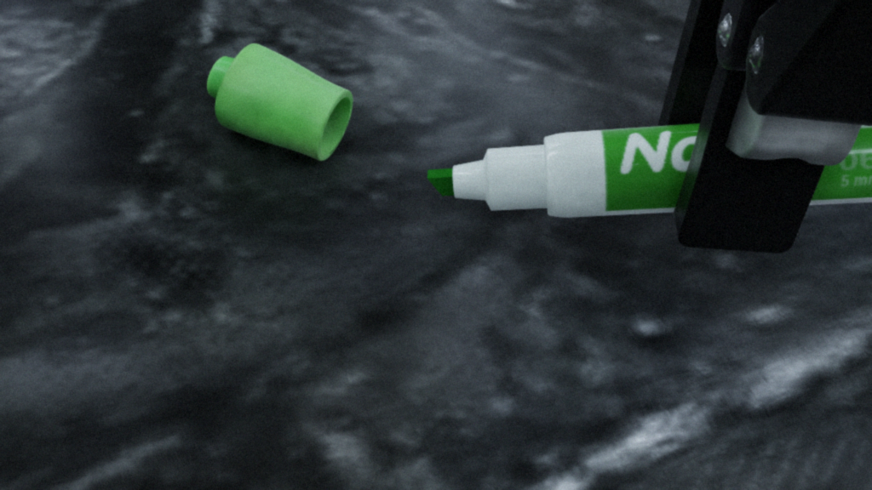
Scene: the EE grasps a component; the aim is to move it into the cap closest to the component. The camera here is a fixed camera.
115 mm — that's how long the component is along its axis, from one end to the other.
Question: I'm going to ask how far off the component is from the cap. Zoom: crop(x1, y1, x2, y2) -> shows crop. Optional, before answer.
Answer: crop(230, 20, 640, 430)
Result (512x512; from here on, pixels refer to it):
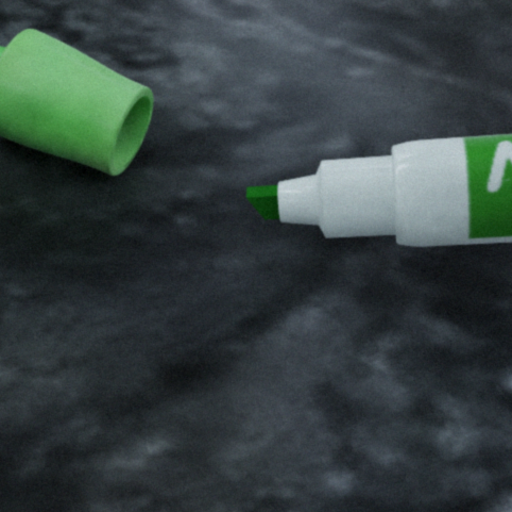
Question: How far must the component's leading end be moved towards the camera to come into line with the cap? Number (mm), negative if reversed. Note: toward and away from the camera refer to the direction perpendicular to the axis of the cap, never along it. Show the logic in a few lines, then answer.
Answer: Leading end at (247, 199), cap at (132, 132)
Gap along the axis ≈ 23.2 mm
Pushed straight in, it lands at (118, 143)
Its miss has a component of 9.0 px towards the camera
Scale that way ≈ 1.87 px/mm
Offset = 9.0 / 1.87 = 4.8 mm
Final answer: -4.8
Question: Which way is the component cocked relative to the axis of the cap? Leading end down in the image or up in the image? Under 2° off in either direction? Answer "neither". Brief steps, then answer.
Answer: Leading end at (247, 199)
30 mm back along its center line: (438, 187)
If it were straight, that would be at (422, 275)
The difference has a component of 87.0 px up in the image
At about 6.49 px/mm, that's 87.0 / 6.49 = 13.4 mm
Its back end leans asin(13.4 / 30) = 27° that way, so its leading end points down in the image
Final answer: down
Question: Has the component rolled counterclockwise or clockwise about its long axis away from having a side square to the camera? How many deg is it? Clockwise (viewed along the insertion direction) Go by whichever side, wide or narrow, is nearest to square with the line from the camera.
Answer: 35° counterclockwise
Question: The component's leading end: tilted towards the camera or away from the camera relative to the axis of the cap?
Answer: towards
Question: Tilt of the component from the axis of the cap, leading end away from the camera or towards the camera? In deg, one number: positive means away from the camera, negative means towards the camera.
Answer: -5
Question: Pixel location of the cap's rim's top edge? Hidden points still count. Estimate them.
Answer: (147, 96)
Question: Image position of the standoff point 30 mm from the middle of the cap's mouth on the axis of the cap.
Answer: (297, 203)
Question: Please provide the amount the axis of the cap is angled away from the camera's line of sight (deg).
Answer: 73
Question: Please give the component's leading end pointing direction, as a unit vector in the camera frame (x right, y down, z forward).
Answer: [-0.99, 0.05, 0.10]
